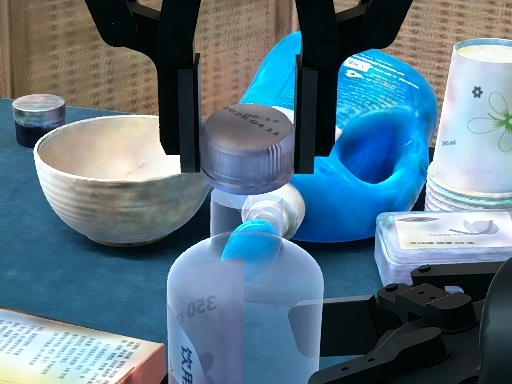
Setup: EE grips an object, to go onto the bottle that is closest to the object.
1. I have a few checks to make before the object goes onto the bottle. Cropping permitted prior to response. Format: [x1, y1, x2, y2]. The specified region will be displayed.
[190, 80, 330, 220]
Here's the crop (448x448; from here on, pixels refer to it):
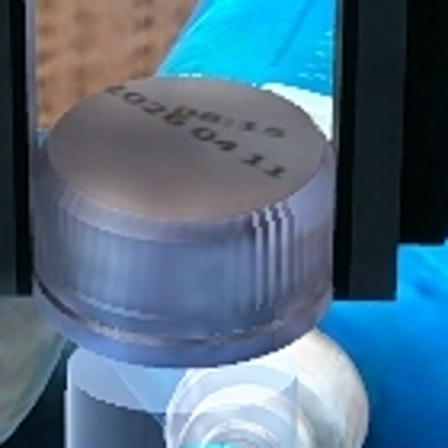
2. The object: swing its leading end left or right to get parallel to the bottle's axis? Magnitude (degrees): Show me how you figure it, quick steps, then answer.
Leading end at (184, 283)
10 mm back along its center line: (184, 206)
If it were straight, that would be at (184, 197)
The difference has a component of 0.4 px left
At about 9.3 px/mm, that's 0.4 / 9.3 = 0.0 mm
Its top leans asin(0.0 / 10) = 0° that way
Final answer: 0°
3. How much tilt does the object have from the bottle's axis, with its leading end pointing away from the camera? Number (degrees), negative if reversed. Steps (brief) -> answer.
If it were straight, the object would be seen about 68° from end-on
It's seen about 56° from end-on
Its top leans 68 - 56 = 12° closer to the camera, so its leading end points farther from the camera
Final answer: 12
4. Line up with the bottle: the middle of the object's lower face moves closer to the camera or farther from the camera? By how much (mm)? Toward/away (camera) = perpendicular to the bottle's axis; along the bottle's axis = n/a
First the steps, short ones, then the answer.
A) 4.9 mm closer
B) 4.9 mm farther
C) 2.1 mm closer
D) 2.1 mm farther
Leading end at (184, 283), bottle at (182, 366)
Gap along the axis ≈ 7.7 mm
Pushed straight on, it lands at (184, 348)
Its miss has a component of 17.9 px farther from the camera
Scale that way ≈ 3.63 px/mm
Offset = 17.9 / 3.63 = 4.9 mm
Final answer: A
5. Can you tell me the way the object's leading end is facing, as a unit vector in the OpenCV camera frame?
[0.00, 0.82, 0.57]
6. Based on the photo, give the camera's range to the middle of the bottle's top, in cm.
42.3 cm
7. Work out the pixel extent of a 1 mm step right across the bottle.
9.2
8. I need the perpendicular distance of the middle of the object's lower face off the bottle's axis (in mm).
4.9 mm
